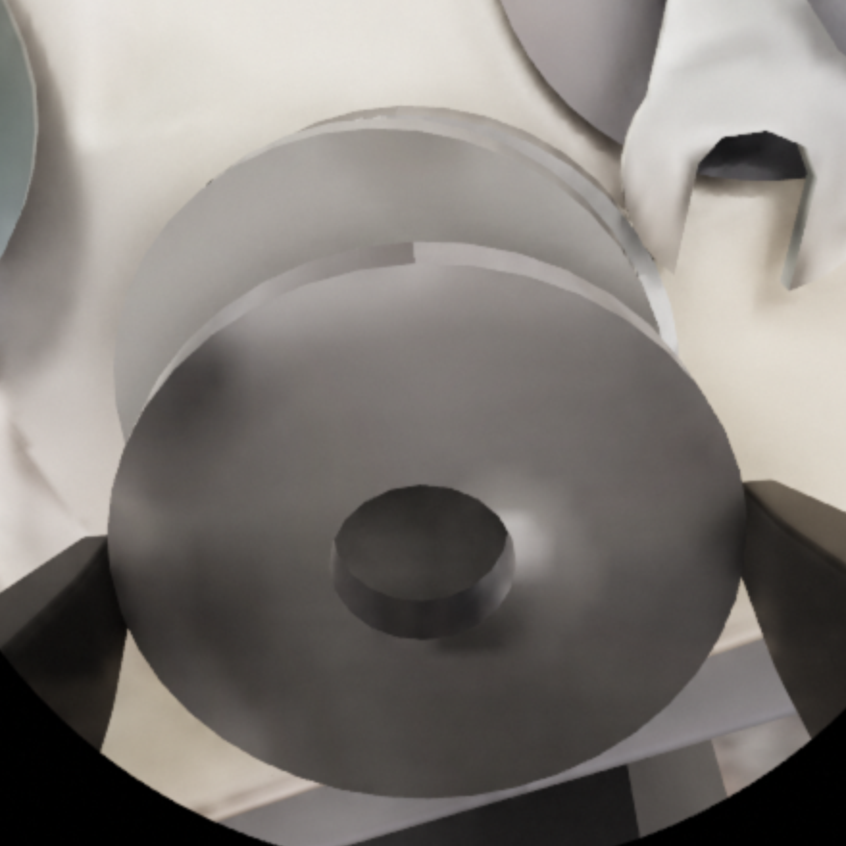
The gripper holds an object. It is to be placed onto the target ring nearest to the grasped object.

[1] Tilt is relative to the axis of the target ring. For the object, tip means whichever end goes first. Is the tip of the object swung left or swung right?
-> It's swung left.
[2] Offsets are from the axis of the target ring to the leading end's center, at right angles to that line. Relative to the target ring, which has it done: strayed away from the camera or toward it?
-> away
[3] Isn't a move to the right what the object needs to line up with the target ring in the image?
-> No
